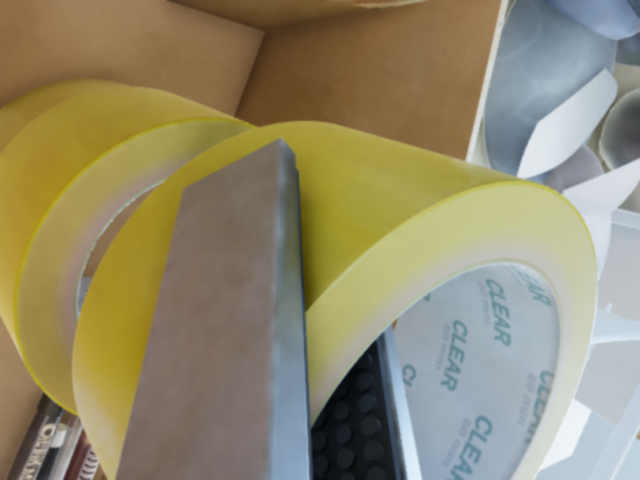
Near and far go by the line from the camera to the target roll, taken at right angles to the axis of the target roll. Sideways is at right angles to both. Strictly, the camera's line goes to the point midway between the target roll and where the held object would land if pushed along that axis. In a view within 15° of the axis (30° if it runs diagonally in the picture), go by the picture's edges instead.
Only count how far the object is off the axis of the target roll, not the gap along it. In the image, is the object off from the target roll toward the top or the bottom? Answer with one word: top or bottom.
top

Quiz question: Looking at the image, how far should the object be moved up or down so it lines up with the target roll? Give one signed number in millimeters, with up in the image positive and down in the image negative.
-8 mm

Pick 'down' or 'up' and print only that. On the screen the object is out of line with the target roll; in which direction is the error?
up

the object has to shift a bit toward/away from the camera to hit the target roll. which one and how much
away, 6 mm

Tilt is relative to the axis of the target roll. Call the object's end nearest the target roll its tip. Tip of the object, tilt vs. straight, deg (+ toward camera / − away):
-3°
